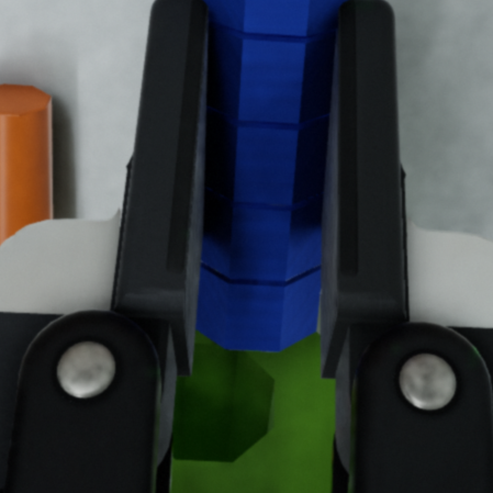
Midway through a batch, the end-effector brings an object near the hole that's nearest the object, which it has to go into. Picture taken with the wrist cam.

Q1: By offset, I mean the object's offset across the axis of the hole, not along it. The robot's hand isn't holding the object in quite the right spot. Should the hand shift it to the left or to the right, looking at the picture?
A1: It should shift it to the left.
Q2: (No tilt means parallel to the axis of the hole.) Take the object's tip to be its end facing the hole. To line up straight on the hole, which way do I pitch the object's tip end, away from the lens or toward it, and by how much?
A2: Away from the lens, 20°
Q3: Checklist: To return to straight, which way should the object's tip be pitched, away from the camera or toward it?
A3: The tip should be pitched 20° away from the camera.
